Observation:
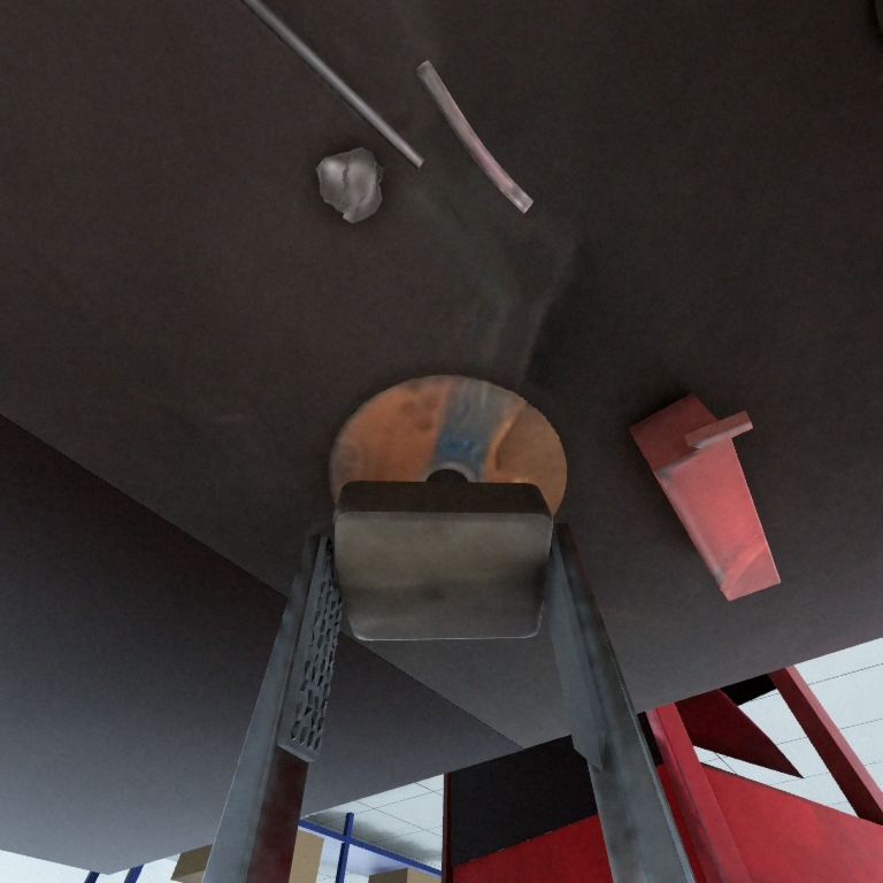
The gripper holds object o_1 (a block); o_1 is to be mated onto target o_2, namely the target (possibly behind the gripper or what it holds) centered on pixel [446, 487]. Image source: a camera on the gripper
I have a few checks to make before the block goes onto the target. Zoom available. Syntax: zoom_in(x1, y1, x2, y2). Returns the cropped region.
zoom_in(300, 300, 740, 740)
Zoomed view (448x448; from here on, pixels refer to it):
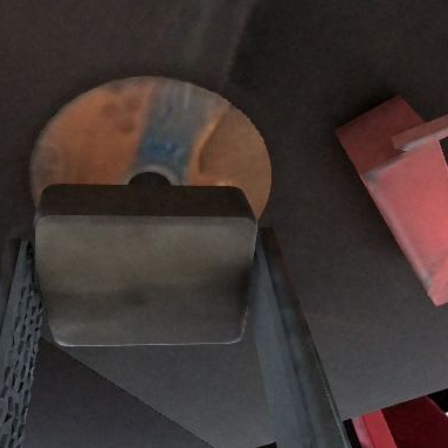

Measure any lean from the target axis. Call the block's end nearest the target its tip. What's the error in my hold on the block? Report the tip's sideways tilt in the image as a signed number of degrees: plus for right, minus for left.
-1.7°

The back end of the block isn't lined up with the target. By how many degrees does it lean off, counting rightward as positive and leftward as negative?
+1.7°

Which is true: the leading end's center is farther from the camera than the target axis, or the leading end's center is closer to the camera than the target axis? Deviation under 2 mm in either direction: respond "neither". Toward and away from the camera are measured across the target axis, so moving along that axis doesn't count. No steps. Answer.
neither

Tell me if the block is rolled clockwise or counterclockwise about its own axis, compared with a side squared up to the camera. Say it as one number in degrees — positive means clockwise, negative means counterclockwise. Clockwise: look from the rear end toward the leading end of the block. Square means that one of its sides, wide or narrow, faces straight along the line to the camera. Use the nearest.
-0.7
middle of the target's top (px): (149, 190)
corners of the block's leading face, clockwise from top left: (26, 184), (256, 180), (233, 310), (55, 313)
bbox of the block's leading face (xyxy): [26, 180, 256, 313]
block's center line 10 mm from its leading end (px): (143, 281)
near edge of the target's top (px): (152, 77)
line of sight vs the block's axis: 48.8°
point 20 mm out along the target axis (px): (148, 227)
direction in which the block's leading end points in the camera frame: [-0.01, -0.55, 0.83]
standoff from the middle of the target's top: 32 mm
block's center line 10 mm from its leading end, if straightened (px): (142, 281)
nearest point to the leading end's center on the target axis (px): (148, 254)
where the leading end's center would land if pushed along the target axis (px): (144, 190)
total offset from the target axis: 2 mm
